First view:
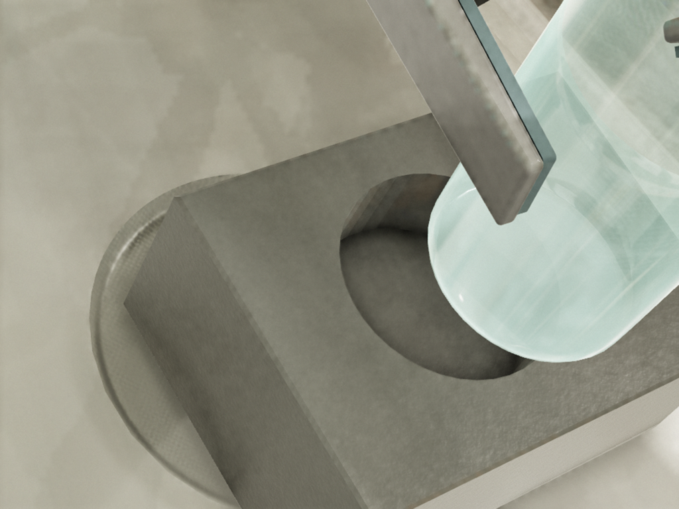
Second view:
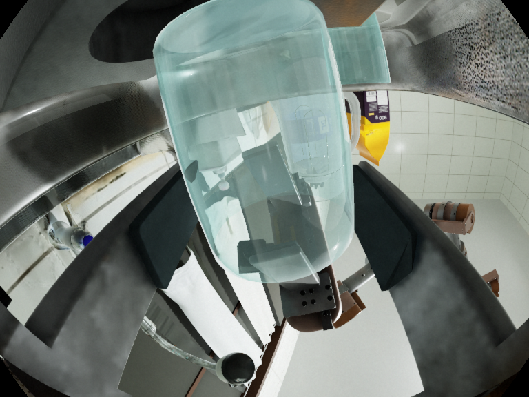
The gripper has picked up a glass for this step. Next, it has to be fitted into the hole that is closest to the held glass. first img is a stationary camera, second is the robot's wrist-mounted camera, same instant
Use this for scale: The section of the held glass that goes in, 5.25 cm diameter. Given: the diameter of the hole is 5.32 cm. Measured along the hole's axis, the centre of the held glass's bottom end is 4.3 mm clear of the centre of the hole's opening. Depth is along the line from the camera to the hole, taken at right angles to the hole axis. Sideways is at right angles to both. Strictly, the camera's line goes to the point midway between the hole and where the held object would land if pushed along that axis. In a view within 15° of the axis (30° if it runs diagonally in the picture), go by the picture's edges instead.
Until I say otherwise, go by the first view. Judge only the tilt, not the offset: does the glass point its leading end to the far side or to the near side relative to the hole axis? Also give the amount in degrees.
1 degree to the near side
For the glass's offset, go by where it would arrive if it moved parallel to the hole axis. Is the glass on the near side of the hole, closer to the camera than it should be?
No
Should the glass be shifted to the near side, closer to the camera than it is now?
Yes
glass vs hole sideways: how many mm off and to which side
12.4 mm, right
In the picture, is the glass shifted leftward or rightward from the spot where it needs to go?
It's shifted rightward.
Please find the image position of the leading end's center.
x=527, y=268
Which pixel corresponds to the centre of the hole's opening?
x=452, y=273
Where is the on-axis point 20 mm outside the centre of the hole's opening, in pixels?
x=488, y=225
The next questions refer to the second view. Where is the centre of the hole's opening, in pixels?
x=178, y=28
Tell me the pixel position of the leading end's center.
x=236, y=28
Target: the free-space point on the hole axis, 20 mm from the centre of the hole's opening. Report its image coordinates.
x=191, y=87
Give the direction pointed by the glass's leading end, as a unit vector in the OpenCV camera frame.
[-0.21, -0.87, -0.45]
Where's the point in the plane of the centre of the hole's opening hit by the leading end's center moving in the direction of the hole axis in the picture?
x=233, y=16
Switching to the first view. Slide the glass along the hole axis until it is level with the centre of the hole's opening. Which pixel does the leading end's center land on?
x=519, y=277
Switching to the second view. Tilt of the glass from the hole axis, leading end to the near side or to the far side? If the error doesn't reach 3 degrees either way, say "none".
none
